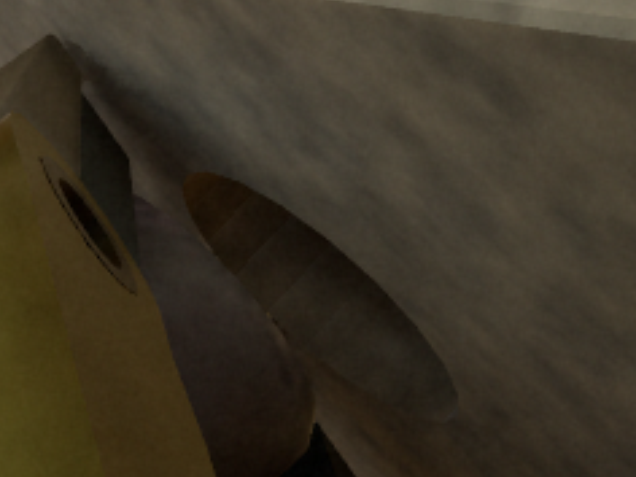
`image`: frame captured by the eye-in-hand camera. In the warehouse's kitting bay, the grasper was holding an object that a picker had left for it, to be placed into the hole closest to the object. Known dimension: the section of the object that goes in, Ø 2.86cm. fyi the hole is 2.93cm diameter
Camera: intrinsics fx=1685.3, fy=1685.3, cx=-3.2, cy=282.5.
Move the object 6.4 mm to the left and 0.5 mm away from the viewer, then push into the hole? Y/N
No. That move goes the wrong way. Swing the object's tail end 4.3 deg to the right and 2.8 deg away from the viewer, pivoting on its leading end. Shift the object 6.4 mm to the right and 0.5 mm away from the viewer. Then slide it straight in.
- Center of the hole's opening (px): (315, 298)
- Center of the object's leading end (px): (201, 306)
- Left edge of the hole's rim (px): (183, 179)
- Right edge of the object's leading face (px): (318, 431)
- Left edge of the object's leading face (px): (86, 185)
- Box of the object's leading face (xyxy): [87, 178, 323, 431]
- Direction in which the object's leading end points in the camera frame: [0.74, -0.65, 0.19]
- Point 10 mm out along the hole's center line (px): (235, 385)
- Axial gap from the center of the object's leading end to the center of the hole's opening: 7.2 mm
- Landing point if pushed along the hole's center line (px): (258, 245)
